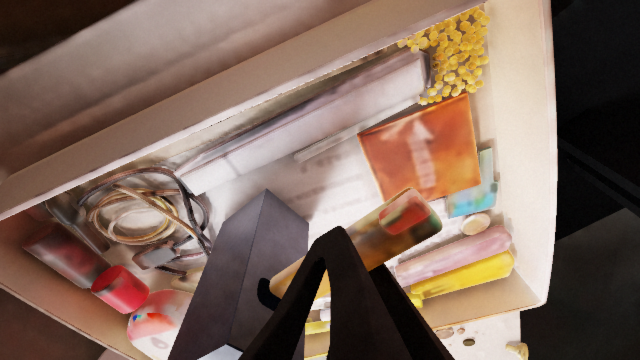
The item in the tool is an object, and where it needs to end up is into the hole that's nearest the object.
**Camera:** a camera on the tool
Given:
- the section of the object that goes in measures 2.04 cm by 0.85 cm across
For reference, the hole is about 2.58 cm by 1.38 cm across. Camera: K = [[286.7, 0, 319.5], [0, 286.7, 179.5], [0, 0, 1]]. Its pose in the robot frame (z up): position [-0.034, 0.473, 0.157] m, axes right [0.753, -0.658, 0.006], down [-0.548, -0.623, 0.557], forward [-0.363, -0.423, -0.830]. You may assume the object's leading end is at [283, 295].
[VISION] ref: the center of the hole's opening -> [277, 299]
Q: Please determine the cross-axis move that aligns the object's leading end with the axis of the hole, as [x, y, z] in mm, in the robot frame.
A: [0.0, -3.4, -3.4]
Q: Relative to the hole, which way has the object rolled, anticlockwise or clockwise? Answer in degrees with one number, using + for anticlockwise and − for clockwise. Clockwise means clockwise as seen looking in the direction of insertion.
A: -2
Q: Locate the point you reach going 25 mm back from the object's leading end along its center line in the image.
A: [322, 272]
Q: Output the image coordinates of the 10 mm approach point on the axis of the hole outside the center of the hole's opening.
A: [292, 290]
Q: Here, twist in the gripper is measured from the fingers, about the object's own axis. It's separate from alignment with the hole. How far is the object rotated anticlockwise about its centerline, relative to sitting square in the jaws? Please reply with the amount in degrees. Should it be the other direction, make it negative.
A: -2
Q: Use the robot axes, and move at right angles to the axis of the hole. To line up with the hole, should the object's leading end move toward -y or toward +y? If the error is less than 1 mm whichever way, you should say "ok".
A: -y
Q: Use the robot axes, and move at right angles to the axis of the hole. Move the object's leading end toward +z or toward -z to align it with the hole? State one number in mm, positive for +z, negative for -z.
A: -3
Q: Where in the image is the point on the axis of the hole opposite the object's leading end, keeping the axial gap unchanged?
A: [289, 292]
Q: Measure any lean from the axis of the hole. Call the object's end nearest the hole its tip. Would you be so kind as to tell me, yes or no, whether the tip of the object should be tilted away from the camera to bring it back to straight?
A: No
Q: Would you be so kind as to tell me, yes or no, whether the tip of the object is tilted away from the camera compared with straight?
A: Yes
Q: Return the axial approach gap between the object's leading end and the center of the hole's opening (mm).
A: 8 mm
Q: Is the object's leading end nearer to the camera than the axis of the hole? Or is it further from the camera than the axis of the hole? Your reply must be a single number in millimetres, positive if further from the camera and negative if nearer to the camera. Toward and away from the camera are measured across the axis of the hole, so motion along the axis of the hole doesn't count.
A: -5
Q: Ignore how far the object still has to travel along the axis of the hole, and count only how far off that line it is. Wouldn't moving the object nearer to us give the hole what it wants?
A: No
